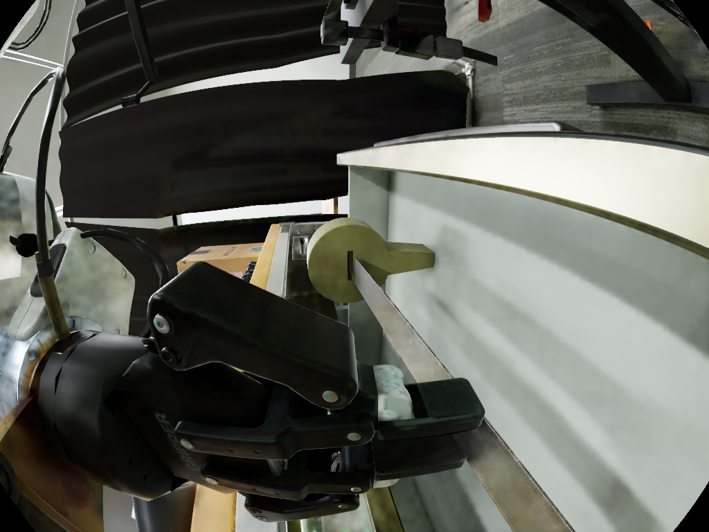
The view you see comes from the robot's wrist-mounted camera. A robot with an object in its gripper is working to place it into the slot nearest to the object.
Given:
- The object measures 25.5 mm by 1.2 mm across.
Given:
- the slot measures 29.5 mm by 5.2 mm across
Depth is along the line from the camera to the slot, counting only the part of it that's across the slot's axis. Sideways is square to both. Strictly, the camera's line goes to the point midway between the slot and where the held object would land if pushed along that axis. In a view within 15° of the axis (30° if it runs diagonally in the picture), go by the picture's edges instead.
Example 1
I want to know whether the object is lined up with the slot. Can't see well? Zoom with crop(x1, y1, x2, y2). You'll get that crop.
crop(300, 220, 400, 320)
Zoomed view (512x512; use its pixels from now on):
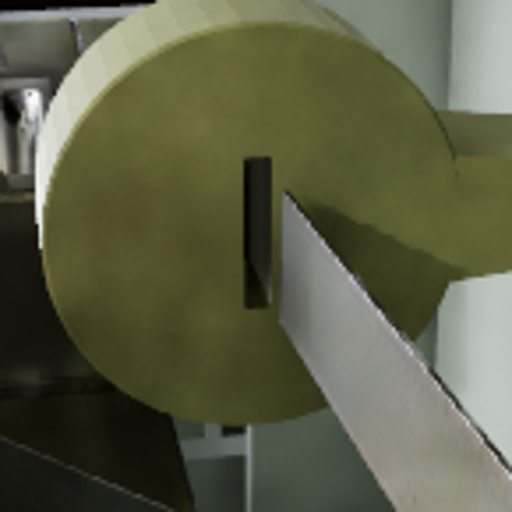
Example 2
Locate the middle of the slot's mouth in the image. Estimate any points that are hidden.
(257, 234)
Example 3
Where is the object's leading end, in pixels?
(283, 256)
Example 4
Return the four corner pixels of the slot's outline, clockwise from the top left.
(243, 158), (271, 156), (271, 307), (244, 309)
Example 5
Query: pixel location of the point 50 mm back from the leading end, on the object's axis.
(360, 366)
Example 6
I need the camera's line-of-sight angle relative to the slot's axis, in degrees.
23°
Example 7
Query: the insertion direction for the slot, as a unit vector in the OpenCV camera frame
[-0.19, -0.35, 0.92]
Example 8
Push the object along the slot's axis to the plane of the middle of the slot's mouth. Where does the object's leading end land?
(280, 250)
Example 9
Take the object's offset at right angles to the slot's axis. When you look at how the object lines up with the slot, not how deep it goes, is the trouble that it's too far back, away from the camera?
Yes
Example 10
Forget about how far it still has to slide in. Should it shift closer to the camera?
Yes
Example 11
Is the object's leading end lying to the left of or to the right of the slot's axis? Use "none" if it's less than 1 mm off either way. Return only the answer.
right
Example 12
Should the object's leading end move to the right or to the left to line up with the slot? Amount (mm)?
left, 2.4 mm
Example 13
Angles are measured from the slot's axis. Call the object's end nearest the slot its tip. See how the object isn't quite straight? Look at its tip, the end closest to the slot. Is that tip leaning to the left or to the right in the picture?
Left
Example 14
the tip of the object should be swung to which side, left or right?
right
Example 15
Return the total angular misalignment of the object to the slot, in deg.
3°
